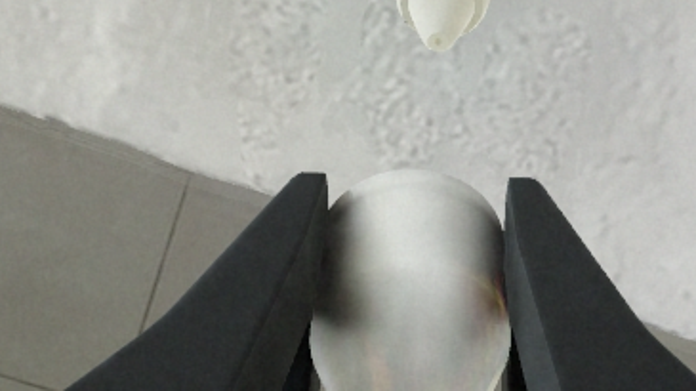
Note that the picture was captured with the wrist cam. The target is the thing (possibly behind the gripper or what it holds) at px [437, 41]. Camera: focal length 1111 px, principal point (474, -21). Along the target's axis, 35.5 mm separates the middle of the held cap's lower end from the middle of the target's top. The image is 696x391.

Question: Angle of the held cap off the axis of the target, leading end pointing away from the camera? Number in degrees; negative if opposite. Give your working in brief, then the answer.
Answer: If it were straight, the held cap would be seen about 43° from end-on
It's seen about 37° from end-on
Its back end leans 43 - 37 = 6° towards the camera, so its leading end points away from the camera
Answer: 6
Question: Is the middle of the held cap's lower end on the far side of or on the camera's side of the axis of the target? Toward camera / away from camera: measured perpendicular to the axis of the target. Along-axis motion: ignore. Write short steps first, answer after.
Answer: Leading end at (411, 245), target at (437, 41)
Gap along the axis ≈ 35.5 mm
Pushed straight on, it lands at (438, 57)
Its miss has a component of 14.8 px away from the camera
Scale that way ≈ 6.37 px/mm
Offset = 14.8 / 6.37 = 2.3 mm
Answer: far side
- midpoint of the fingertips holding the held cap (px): (416, 220)
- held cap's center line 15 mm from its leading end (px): (411, 347)
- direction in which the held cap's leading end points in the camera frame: [-0.05, -0.40, 0.91]
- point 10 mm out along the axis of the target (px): (431, 85)
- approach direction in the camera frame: [0.05, -0.49, 0.87]
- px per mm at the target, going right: 7.7
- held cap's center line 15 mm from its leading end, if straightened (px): (394, 359)
